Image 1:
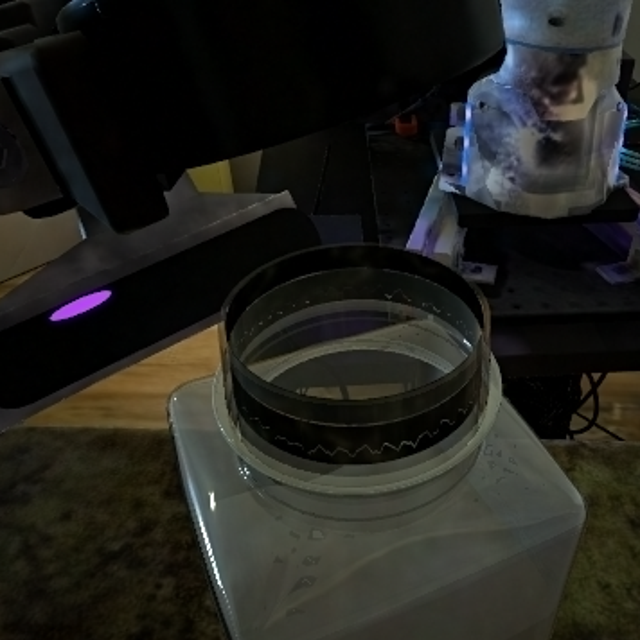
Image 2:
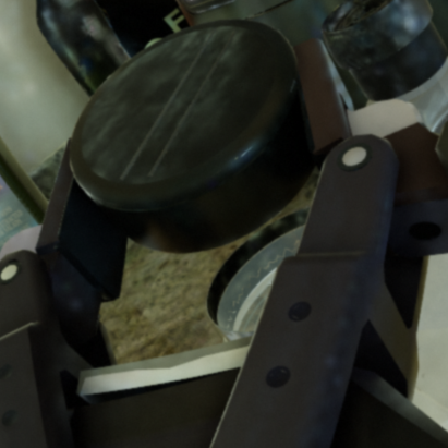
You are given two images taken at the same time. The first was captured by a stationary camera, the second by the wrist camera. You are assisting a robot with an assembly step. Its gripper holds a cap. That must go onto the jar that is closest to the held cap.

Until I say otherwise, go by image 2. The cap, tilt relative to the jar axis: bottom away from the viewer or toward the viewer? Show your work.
If it were straight, the cap would be seen about 70° from end-on
It's seen about 50° from end-on
Its back end leans 70 - 50 = 20° toward the viewer, so its bottom points away from the viewer
Final answer: away
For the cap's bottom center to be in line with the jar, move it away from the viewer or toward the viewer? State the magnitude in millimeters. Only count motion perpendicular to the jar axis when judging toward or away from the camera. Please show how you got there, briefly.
Image 2: bottom at (213, 155), jar at (282, 264)
Image 1: bottom at (317, 101), jar at (355, 311)
Let g be the gap along the axis, d the offset away from image 2's camera, and s the offset to the right in image 2
s ≈ 2.4 mm
In image 2 it looks 29.8 mm out along the axis: 0.85 g + 0.53 d = 29.8
In image 1 it looks 30.0 mm out along the axis: 0.81 g - 0.34 d - 0.48 s = 30.0
Solving: g = 37.1 mm, d = -3.3 mm
Final answer: away, 3.3 mm
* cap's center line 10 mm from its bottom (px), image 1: (290, 26)
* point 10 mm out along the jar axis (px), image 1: (353, 263)
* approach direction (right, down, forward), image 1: [-0.01, 0.76, 0.65]
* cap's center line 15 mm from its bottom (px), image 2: (183, 112)
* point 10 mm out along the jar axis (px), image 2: (262, 238)
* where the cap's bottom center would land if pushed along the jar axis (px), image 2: (294, 264)
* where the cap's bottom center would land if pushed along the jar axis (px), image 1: (332, 312)
